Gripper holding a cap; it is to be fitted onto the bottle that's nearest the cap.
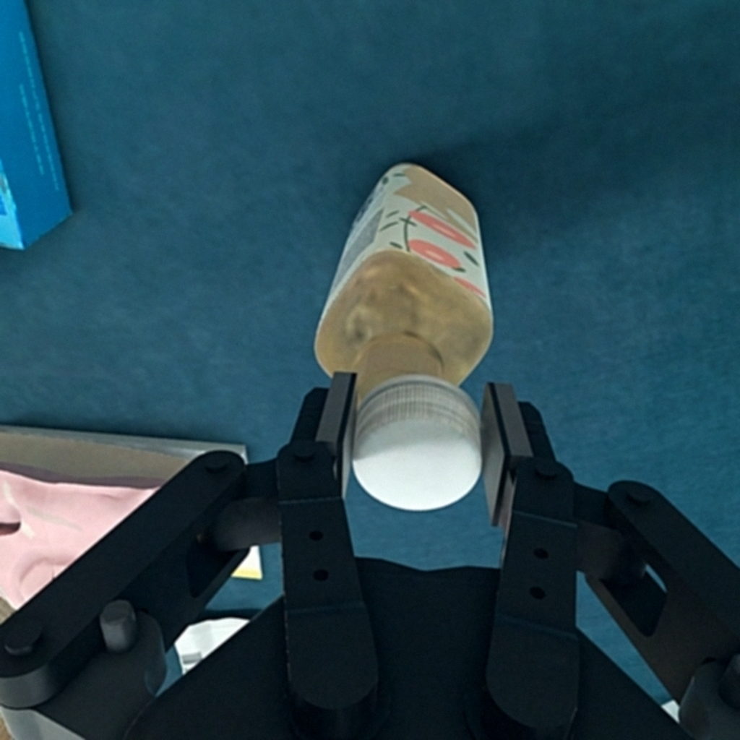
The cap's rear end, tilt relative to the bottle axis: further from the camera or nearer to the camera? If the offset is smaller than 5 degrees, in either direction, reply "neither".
neither
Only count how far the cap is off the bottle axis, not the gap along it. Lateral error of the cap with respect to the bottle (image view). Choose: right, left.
Right
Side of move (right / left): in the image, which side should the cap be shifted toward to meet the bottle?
Left
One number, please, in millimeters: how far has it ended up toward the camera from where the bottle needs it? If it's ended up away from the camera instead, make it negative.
+4.0 mm
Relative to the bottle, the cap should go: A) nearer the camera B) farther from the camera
B
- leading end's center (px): (417, 424)
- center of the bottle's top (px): (395, 408)
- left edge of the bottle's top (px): (345, 405)
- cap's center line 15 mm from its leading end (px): (416, 458)
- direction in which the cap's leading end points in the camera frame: [0.07, -0.57, 0.82]
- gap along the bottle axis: 12.5 mm
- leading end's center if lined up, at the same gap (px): (392, 432)
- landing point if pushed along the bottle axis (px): (418, 400)
